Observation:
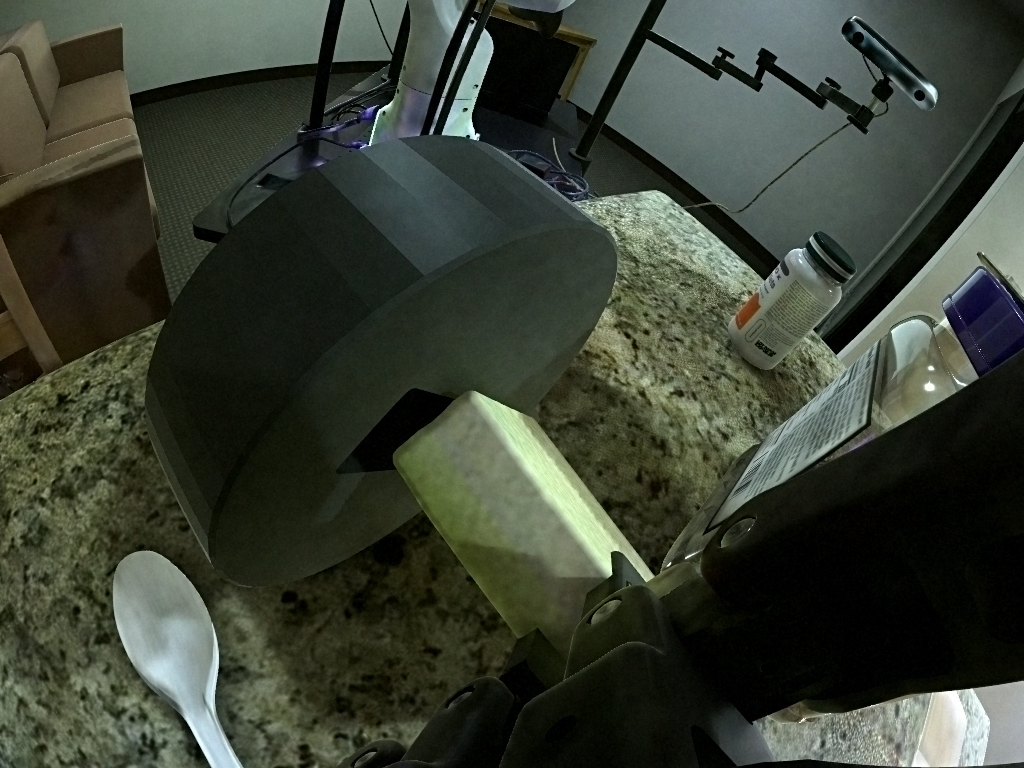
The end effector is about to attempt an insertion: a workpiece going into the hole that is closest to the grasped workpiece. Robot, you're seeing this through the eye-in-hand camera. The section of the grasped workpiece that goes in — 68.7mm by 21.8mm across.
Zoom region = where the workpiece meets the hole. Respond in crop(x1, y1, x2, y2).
crop(300, 230, 760, 690)
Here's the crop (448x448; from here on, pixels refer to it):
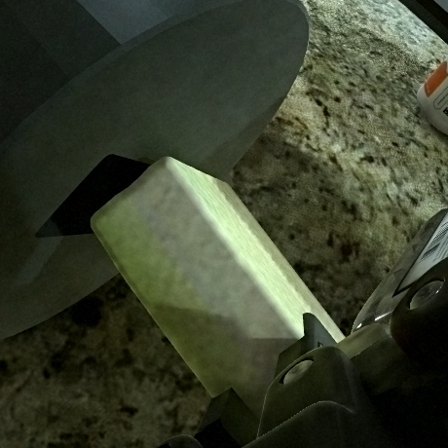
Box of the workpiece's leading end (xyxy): [82, 150, 225, 218]
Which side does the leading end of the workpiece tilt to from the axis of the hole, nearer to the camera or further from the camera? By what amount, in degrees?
1° nearer
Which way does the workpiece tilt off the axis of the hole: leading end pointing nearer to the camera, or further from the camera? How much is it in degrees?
1° nearer
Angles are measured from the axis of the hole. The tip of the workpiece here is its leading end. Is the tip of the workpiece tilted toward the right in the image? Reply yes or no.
yes
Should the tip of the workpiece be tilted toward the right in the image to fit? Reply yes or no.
no
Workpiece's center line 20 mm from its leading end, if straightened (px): [223, 250]
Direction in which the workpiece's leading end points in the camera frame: [-0.59, -0.77, 0.25]
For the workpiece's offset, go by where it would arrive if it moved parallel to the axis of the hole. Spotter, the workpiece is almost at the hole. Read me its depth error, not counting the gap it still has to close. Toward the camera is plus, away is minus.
-7.5 mm
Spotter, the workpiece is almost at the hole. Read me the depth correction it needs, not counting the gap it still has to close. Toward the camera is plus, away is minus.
+7.5 mm
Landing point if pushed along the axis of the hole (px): [165, 188]
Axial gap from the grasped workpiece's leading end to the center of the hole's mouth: 2.4 mm
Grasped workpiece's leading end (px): [171, 194]
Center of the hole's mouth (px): [139, 201]
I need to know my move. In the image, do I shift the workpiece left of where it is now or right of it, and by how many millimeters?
Left of it, 7.4 mm
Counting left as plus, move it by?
7.4 mm
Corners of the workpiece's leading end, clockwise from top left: [82, 217], [163, 150], [225, 180], [176, 218]
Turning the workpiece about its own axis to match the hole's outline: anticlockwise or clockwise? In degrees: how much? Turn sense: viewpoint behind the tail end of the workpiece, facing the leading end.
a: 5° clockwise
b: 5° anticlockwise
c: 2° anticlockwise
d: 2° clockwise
c
